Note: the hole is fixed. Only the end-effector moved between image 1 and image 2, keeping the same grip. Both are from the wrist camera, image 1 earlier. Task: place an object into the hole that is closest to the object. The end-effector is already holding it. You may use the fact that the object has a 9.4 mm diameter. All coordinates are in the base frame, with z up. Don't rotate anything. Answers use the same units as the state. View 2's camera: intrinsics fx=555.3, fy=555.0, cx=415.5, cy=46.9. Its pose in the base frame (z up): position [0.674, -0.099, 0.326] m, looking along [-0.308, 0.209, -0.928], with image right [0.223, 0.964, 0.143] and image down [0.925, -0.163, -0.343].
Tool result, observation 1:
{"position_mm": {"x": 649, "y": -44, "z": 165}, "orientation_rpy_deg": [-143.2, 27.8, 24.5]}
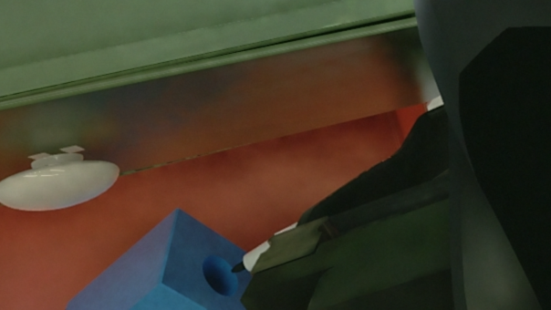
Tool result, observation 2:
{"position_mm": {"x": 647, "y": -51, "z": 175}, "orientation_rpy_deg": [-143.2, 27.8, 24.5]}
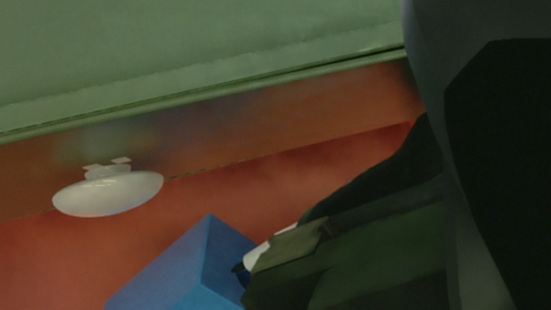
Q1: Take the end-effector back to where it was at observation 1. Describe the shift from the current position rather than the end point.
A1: {"x": 2, "y": 7, "z": -10}

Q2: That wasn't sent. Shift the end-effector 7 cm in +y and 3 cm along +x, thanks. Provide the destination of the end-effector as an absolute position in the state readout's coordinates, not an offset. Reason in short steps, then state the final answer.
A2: Now at {"x": 647, "y": -51, "z": 175}
Move by {"x": 30, "y": 70, "z": 0}
x: 647 + 30 = 677
y: -51 + 70 = 19
z: 175 + 0 = 175
=> {"x": 677, "y": 19, "z": 175}
